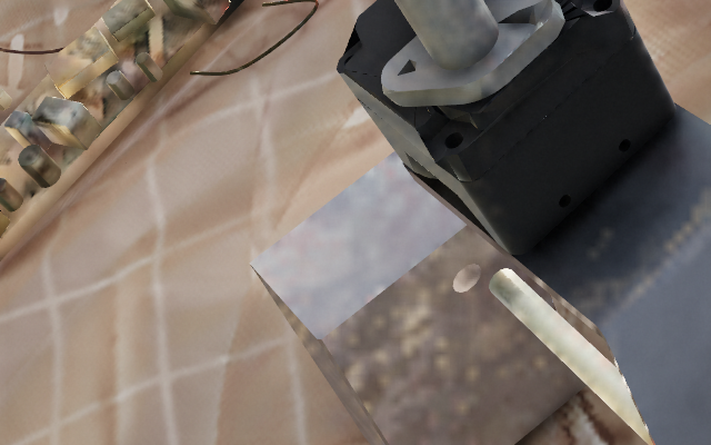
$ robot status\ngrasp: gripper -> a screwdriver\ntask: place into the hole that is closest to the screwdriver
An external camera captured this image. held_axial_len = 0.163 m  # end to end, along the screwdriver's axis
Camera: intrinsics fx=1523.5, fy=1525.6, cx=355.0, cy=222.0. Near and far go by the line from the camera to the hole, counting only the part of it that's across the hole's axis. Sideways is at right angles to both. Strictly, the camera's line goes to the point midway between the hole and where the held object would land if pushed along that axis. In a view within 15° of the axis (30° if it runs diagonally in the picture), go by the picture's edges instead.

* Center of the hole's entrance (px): (467, 278)
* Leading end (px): (500, 281)
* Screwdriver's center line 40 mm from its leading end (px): (625, 389)
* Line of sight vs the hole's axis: 51°
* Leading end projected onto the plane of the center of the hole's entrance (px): (473, 256)
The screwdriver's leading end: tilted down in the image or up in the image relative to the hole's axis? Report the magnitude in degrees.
Down, 1°
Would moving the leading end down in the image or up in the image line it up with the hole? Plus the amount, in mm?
Down, 4.4 mm
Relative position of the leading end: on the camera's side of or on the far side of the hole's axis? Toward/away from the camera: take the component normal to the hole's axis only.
Camera's side
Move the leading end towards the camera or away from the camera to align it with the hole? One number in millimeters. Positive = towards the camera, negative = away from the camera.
-3.4
